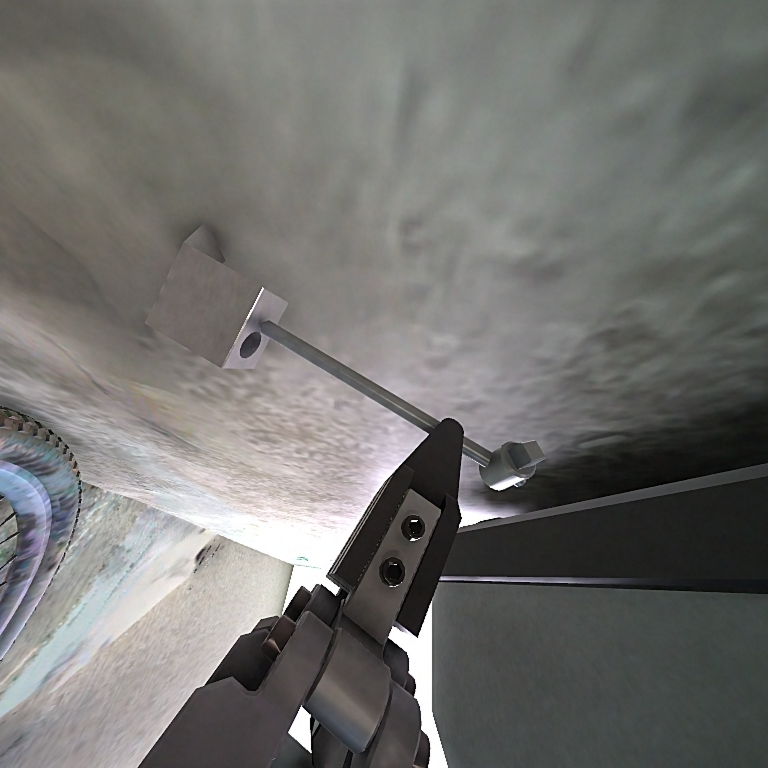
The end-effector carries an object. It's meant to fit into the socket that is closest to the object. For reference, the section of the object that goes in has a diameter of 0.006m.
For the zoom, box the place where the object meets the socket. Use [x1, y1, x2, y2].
[230, 270, 350, 390]
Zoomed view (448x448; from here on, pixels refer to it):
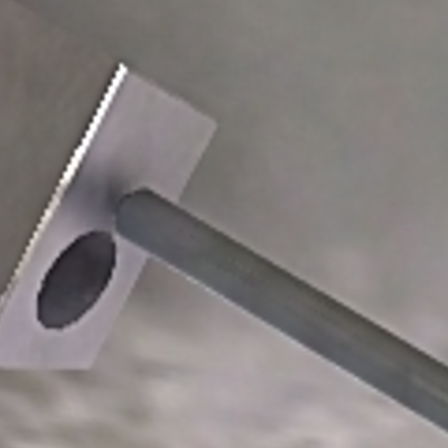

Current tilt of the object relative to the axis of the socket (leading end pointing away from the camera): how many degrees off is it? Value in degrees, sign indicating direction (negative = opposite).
+5

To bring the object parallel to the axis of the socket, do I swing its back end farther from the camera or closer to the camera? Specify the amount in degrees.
5 degrees farther
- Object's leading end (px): x=126, y=207
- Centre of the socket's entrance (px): x=77, y=280
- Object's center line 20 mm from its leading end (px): x=281, y=300
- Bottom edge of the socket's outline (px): x=47, y=329
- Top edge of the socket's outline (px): x=108, y=232
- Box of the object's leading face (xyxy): [105, 182, 146, 232]
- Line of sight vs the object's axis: 58 degrees
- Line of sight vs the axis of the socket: 62 degrees
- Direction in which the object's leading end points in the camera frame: [-0.85, -0.50, 0.12]
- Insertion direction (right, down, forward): [-0.87, -0.50, 0.04]

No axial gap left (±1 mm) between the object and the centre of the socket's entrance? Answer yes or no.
Yes
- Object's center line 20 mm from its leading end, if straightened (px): x=288, y=300
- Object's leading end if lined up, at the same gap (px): x=81, y=282
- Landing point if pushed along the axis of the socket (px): x=123, y=205
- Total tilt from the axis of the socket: 5 degrees
